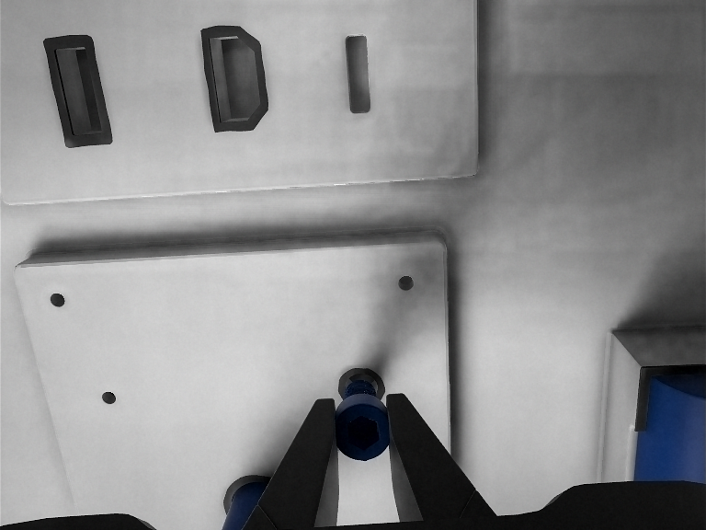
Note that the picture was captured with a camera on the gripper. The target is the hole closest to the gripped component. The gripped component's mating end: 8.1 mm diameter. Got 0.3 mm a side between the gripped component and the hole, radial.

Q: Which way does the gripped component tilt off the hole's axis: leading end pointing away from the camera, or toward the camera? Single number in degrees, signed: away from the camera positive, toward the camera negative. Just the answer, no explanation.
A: 15

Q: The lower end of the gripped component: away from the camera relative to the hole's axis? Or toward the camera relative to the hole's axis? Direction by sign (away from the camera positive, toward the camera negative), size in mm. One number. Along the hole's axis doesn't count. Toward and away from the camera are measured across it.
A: 0.1

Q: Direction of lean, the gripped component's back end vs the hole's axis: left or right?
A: right

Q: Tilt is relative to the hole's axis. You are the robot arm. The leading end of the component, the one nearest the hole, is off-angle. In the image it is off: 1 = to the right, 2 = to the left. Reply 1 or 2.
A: 2

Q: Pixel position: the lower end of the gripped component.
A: x=360, y=394

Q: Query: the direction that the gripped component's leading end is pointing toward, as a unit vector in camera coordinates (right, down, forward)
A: [0.00, -0.08, 1.00]

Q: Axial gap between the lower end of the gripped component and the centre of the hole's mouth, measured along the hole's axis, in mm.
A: 3.1 mm

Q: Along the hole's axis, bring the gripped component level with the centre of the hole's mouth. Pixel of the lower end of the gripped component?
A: x=360, y=388

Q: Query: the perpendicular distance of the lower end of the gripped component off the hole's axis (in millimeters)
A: 0.2 mm
